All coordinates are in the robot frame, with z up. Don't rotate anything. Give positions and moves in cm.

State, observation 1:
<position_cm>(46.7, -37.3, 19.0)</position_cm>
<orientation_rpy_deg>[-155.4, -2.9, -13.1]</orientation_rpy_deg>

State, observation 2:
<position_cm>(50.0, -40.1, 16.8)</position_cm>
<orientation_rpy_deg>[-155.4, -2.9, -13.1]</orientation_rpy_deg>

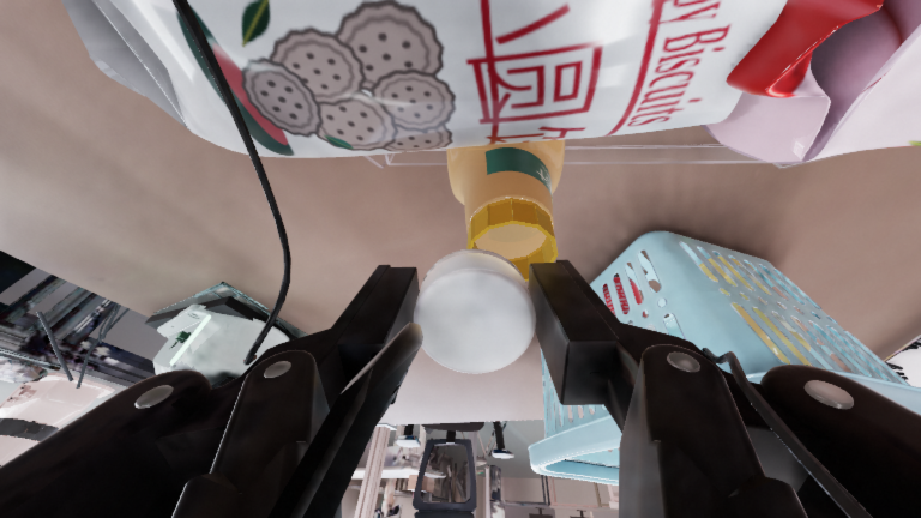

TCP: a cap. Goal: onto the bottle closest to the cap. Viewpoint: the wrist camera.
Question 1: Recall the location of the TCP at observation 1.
(46.7, -37.3, 19.0)

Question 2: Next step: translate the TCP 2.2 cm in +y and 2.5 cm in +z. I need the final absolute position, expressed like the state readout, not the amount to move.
(50.0, -37.9, 19.3)
